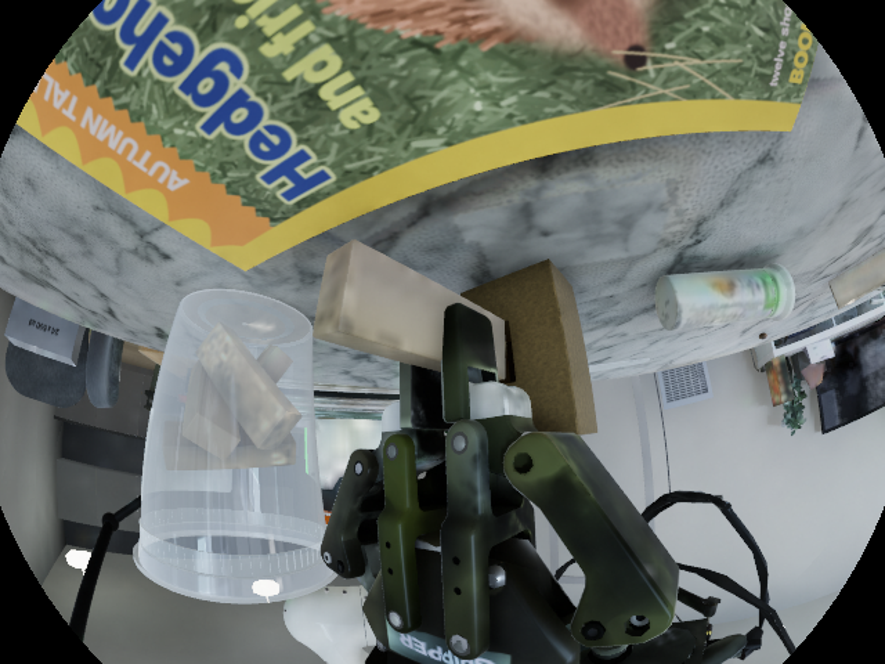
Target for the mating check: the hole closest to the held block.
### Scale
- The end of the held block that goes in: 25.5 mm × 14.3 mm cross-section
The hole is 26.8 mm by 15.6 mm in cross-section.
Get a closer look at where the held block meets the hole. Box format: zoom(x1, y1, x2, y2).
zoom(300, 200, 560, 460)
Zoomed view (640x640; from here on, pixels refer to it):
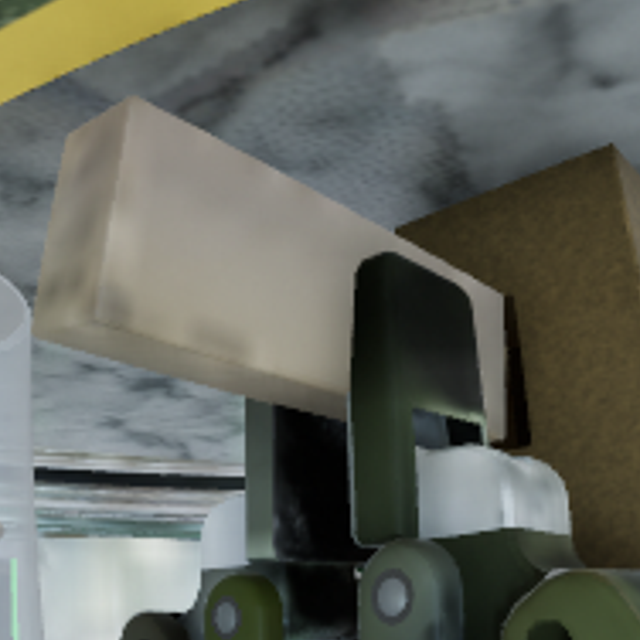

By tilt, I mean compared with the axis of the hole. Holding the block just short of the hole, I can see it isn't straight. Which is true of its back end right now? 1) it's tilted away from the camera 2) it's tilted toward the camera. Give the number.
1

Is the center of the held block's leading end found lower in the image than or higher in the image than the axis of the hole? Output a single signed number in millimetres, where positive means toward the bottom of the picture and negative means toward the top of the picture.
-0.2

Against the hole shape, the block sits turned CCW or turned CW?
CW

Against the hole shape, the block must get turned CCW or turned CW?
CCW

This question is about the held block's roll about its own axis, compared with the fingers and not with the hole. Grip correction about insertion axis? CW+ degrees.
-7°

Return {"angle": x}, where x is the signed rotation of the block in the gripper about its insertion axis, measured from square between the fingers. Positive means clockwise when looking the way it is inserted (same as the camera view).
{"angle": 7}

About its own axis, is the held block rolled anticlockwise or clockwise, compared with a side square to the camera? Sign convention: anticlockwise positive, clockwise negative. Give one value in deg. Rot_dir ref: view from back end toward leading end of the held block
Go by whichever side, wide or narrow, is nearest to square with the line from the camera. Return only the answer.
26

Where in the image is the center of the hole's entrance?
(482, 377)

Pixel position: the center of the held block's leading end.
(470, 371)

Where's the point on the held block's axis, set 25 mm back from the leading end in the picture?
(377, 334)

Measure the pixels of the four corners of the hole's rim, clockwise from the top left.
(436, 315), (513, 290), (531, 445), (449, 462)

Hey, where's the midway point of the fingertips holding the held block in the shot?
(357, 296)

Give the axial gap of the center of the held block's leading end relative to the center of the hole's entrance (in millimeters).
1.5 mm

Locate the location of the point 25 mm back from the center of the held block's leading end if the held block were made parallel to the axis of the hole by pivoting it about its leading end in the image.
(381, 335)

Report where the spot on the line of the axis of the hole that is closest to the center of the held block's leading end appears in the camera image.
(477, 375)

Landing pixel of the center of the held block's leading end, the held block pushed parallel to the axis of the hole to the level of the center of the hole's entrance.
(474, 372)
